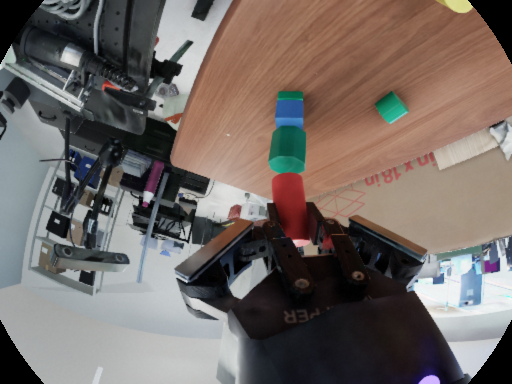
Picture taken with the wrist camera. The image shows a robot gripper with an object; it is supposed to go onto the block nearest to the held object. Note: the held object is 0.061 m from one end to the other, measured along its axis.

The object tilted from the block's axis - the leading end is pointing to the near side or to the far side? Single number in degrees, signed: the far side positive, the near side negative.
5
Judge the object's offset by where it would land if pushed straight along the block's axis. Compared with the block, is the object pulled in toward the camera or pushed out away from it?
Pulled in
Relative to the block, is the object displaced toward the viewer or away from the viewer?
Toward the viewer
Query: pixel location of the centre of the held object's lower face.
(287, 180)
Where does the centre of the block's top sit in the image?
(286, 166)
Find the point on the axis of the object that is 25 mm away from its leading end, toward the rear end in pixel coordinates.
(289, 204)
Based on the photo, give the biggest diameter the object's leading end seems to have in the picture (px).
31
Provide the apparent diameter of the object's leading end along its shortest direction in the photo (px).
16
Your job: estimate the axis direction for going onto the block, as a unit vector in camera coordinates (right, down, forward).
[0.15, -0.92, 0.38]
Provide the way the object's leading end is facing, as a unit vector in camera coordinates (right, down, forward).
[0.00, -0.88, 0.47]
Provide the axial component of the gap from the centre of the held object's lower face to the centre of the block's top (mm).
19.9
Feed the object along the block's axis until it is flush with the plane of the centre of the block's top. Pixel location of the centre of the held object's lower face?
(288, 162)
